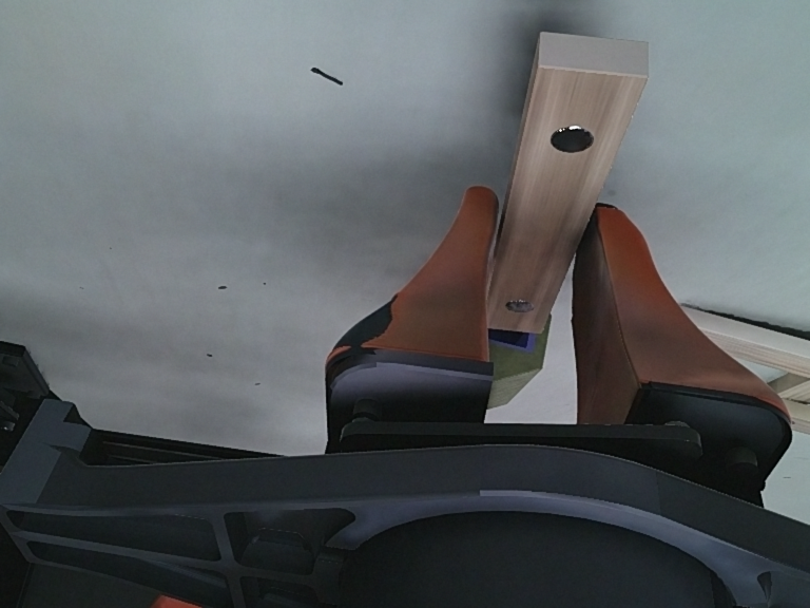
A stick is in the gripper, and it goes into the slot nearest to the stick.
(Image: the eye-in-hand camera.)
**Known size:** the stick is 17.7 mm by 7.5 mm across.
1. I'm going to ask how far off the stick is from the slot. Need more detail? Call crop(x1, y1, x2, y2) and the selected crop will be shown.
crop(410, 210, 610, 410)
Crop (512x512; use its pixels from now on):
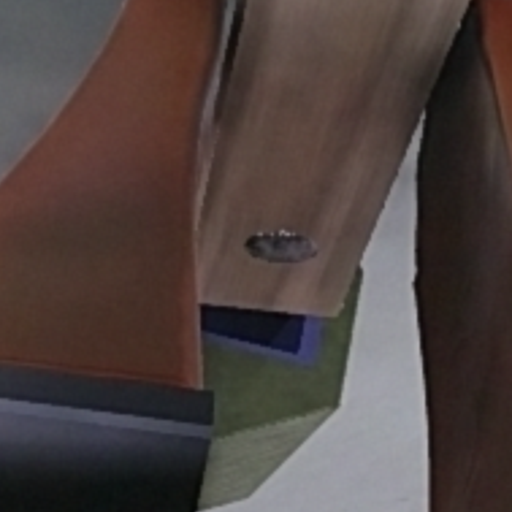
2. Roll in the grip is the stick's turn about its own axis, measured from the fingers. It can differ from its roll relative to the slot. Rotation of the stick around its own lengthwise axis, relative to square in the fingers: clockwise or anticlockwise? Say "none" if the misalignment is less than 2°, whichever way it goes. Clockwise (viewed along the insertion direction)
none
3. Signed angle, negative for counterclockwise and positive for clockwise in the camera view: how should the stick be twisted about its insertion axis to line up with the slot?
6°
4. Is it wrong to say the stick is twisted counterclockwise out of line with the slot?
No
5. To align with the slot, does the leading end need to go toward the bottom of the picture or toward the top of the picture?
up
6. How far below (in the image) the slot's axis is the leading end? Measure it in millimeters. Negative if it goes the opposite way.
4.1
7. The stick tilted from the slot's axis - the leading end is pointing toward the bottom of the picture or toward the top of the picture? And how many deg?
down, 4°
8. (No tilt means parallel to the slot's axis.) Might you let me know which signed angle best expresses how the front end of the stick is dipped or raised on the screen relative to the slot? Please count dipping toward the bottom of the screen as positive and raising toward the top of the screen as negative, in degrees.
+4°
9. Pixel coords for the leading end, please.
(260, 281)
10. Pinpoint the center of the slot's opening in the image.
(230, 304)
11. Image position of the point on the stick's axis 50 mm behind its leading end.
(327, 65)
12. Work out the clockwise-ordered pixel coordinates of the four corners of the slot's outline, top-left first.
(164, 254), (310, 292), (298, 355), (150, 317)
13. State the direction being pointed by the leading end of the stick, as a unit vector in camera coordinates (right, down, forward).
[0.01, 0.41, 0.91]
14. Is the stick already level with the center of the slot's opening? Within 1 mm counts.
no
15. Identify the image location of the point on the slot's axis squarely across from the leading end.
(270, 247)
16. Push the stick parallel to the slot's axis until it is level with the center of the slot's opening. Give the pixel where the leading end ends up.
(221, 336)
